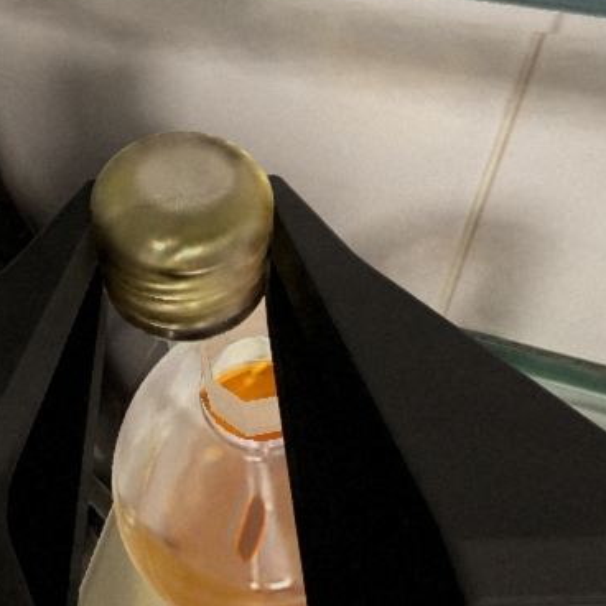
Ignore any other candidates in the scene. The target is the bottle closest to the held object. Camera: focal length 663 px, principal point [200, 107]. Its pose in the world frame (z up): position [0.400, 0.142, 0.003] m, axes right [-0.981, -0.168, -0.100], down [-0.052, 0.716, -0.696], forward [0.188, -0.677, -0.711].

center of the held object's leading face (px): [186, 260]
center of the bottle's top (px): [255, 348]
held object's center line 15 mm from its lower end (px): [185, 210]
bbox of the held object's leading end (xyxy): [101, 192, 270, 341]
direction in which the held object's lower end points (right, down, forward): [-0.01, 0.69, 0.72]
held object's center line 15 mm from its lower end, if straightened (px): [174, 209]
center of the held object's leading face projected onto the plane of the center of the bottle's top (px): [203, 339]

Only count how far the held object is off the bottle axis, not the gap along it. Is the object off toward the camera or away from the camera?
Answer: away from the camera

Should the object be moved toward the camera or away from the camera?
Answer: toward the camera

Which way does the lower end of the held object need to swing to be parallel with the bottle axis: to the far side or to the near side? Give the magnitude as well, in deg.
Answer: near side, 1.5°

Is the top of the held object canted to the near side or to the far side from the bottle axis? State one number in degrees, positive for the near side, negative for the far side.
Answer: 1.5

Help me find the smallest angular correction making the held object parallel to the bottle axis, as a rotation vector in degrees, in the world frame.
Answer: [0, 6, 0]

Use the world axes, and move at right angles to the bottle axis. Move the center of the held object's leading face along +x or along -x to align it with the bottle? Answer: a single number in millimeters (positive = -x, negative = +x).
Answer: 10.7

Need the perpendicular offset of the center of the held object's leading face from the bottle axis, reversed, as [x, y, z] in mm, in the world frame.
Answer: [-10.7, 0.6, 0.0]

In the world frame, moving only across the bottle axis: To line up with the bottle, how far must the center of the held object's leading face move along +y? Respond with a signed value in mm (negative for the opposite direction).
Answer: 0.6

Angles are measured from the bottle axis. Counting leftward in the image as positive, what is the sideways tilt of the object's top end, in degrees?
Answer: -6.0°
